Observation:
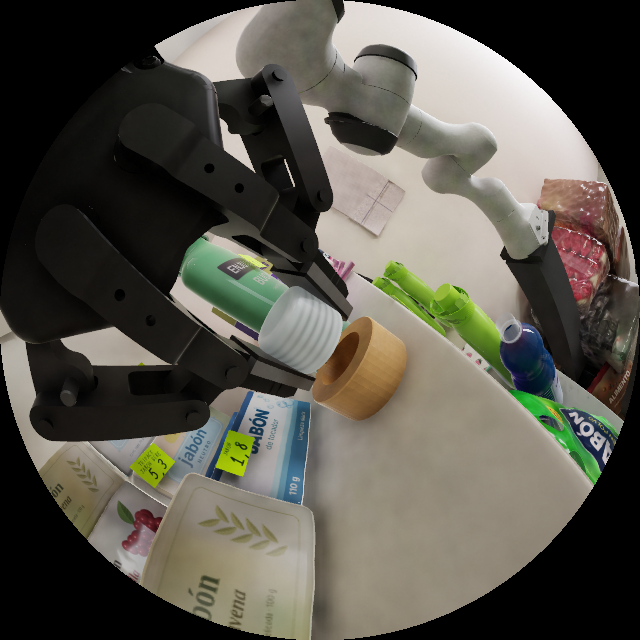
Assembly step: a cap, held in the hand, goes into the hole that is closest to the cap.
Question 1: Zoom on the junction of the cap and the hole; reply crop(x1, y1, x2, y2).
crop(220, 260, 430, 470)
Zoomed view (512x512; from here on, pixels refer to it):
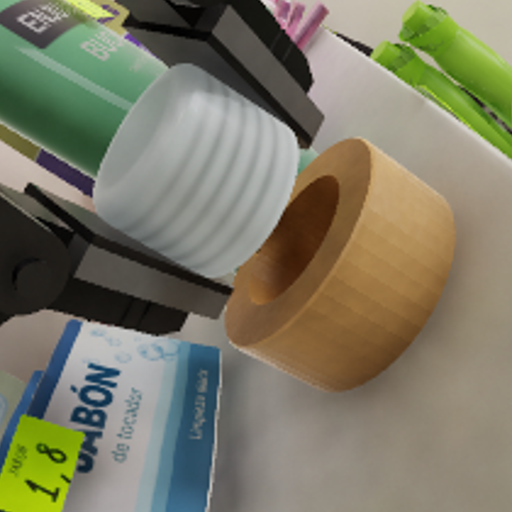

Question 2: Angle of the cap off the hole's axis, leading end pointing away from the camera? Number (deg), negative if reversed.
14

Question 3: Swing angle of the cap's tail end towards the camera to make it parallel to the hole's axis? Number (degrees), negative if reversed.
-14

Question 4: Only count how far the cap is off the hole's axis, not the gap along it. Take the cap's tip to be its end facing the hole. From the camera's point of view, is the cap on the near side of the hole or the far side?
The near side.

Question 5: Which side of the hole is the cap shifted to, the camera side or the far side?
The camera side, 13.7 mm.

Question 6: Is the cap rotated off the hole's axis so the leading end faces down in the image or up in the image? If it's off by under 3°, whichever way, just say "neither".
neither
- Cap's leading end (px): (240, 198)
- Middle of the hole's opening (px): (291, 238)
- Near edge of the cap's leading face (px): (279, 222)
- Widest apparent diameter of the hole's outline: 150 px
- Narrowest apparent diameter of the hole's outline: 51 px
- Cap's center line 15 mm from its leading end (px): (170, 157)
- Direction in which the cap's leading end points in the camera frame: [0.77, 0.50, 0.41]
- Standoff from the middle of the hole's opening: 17.0 mm
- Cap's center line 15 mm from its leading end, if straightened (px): (168, 152)
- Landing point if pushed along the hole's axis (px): (315, 246)
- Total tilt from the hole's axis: 14°
